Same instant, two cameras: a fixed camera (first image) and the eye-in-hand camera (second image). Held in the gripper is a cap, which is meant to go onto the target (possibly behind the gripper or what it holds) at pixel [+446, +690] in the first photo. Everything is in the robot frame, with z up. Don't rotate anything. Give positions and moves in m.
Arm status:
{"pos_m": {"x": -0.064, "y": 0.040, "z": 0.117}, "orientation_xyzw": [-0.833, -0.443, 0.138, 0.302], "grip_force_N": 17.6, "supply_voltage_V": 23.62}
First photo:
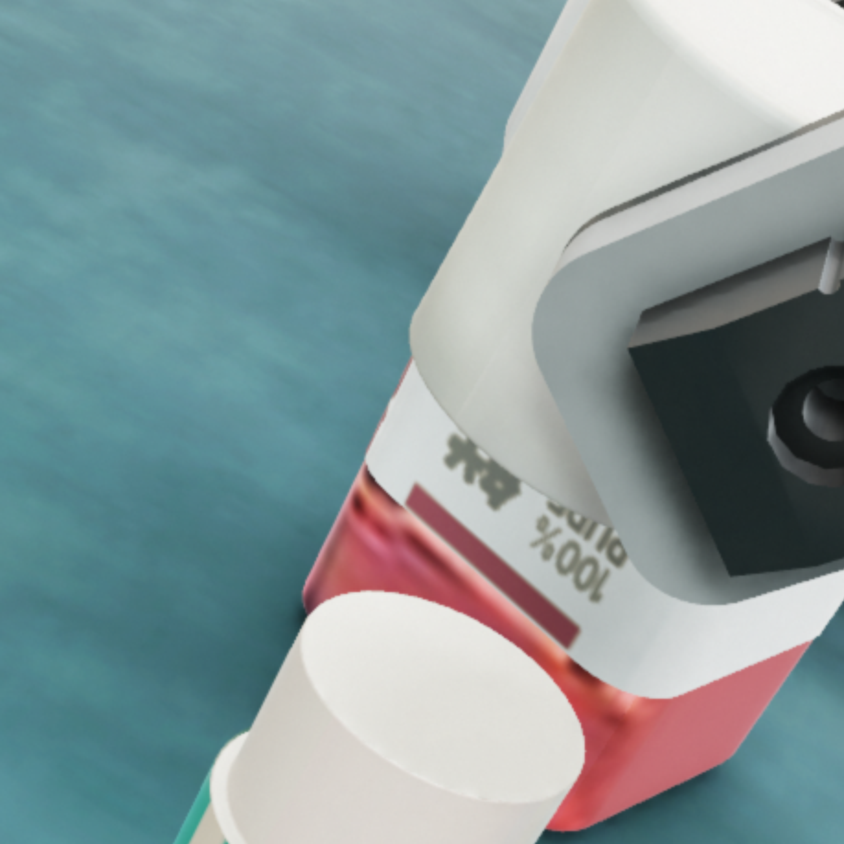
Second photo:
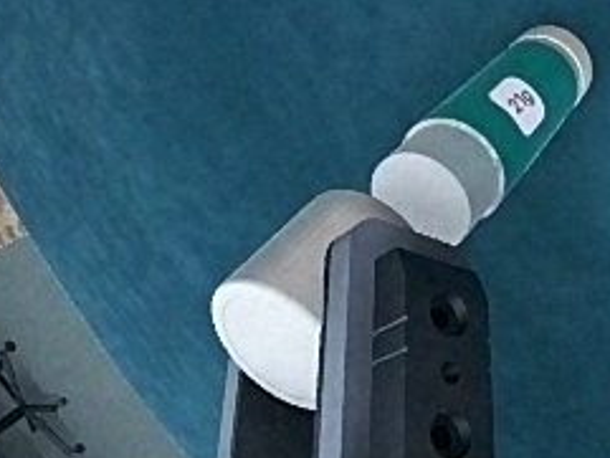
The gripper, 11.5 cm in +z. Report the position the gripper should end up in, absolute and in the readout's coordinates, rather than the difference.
{"x": -0.064, "y": 0.040, "z": 0.232}
